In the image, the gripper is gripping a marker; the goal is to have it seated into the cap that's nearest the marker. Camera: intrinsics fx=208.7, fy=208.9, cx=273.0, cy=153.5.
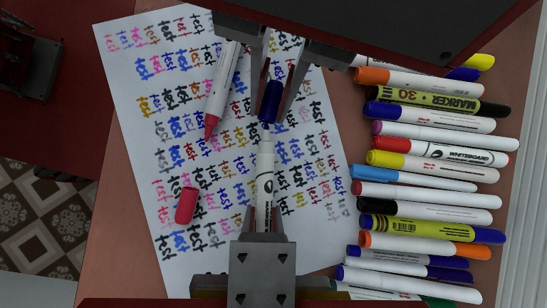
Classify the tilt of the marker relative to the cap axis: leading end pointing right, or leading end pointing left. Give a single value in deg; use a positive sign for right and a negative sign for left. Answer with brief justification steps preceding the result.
Leading end at (266, 121)
50 mm back along its center line: (264, 180)
If it were straight, that would be at (251, 178)
The difference has a component of 13.0 px right
At about 1.17 px/mm, that's 13.0 / 1.17 = 11.1 mm
Its back end leans asin(11.1 / 50) = 13° that way, so its leading end points left
Answer: -13
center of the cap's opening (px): (265, 121)
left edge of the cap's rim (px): (258, 119)
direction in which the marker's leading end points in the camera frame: [0.04, -1.00, -0.04]
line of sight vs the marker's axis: 84°
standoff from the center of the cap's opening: 0.3 mm
